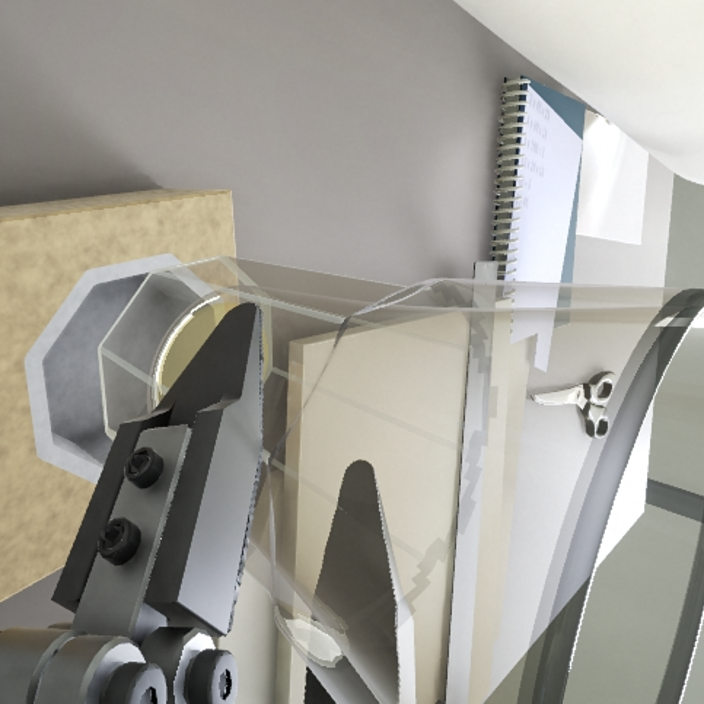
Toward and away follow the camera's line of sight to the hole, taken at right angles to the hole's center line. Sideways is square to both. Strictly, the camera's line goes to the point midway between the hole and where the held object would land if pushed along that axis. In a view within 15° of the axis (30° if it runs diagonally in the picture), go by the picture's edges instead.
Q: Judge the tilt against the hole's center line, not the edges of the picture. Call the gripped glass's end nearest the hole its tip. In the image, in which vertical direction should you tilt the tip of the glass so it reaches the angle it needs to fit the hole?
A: Down
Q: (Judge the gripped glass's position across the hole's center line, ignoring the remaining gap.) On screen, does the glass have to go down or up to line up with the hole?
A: Down
